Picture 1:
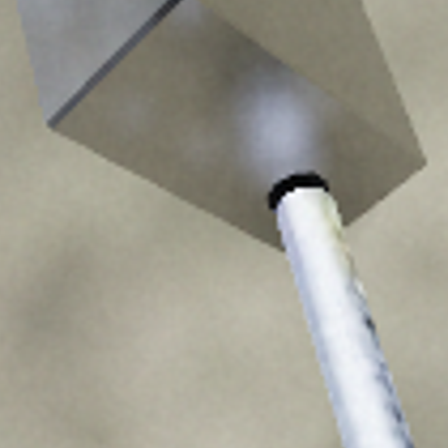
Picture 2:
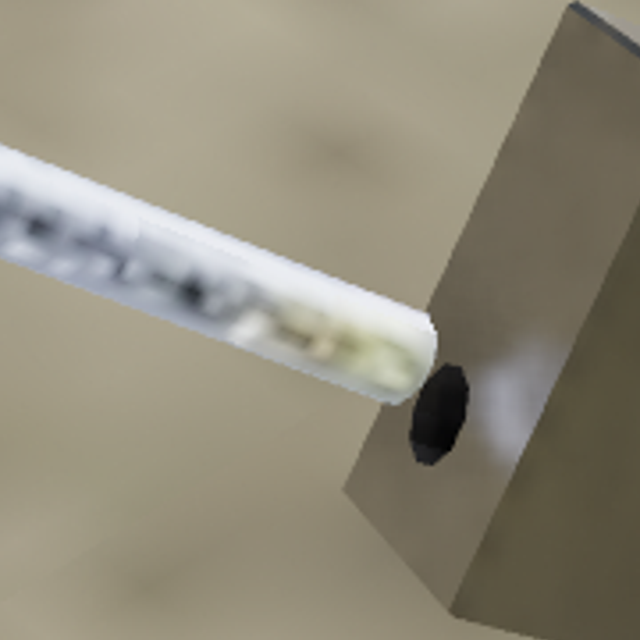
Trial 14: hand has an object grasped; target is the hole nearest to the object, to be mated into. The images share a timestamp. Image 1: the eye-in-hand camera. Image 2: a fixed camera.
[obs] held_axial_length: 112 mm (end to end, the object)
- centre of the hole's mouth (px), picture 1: [297, 195]
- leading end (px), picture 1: [303, 205]
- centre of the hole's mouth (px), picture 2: [439, 414]
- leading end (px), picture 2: [412, 361]
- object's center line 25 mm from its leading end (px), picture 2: [76, 231]
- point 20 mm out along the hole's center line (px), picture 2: [172, 335]
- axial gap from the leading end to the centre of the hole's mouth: 5 mm
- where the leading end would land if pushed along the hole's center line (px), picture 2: [474, 380]
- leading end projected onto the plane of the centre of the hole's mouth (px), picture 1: [291, 170]

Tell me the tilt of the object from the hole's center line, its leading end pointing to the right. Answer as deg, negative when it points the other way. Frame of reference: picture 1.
1

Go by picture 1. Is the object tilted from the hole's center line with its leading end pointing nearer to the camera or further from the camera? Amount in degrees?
further, 4°

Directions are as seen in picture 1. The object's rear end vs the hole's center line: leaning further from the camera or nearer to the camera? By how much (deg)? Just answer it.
nearer, 4°

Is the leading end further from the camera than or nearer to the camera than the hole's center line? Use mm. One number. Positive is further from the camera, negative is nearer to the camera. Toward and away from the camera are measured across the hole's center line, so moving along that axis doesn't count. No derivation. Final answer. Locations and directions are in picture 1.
-4

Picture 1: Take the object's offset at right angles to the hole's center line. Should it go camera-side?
No.
